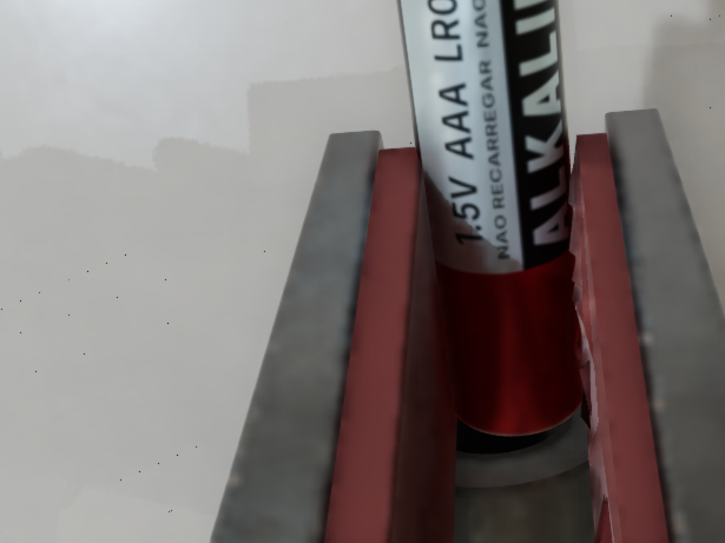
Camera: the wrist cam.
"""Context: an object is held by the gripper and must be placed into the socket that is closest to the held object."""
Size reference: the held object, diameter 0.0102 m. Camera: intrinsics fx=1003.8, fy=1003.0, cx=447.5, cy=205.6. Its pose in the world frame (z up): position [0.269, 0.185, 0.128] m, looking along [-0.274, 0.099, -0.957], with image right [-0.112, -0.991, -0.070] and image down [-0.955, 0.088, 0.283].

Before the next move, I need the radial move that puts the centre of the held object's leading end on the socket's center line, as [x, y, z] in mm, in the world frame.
[0.0, 2.1, -4.5]

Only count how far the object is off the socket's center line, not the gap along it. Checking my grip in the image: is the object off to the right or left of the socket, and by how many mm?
Right, 2 mm

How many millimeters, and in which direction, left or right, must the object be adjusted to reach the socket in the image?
2 mm, left

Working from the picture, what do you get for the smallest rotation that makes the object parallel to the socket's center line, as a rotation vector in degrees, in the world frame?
[0, 9, 1]

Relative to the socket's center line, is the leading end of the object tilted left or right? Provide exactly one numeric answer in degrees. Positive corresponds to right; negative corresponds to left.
0

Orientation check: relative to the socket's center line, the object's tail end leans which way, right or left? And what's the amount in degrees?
0°

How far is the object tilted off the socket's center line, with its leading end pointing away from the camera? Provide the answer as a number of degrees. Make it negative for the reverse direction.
9

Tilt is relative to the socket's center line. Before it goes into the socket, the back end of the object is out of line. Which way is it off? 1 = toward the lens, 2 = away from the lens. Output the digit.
1

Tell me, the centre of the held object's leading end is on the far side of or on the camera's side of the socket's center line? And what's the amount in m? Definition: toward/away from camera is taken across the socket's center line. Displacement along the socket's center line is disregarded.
0.005 m to the camera's side

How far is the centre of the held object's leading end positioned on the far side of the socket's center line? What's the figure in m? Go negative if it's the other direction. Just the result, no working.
-0.005

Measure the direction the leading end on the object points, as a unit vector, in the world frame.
[-0.99, 0.01, -0.16]

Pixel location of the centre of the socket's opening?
(495, 418)

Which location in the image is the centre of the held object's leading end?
(518, 408)

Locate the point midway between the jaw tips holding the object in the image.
(504, 250)

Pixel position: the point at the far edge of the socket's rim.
(493, 388)

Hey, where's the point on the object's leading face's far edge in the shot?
(513, 370)

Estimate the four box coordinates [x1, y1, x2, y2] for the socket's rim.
[428, 387, 563, 454]

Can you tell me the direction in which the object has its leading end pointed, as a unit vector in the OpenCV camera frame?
[0.11, 0.90, 0.42]

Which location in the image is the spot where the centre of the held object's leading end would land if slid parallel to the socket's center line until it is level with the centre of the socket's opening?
(521, 445)
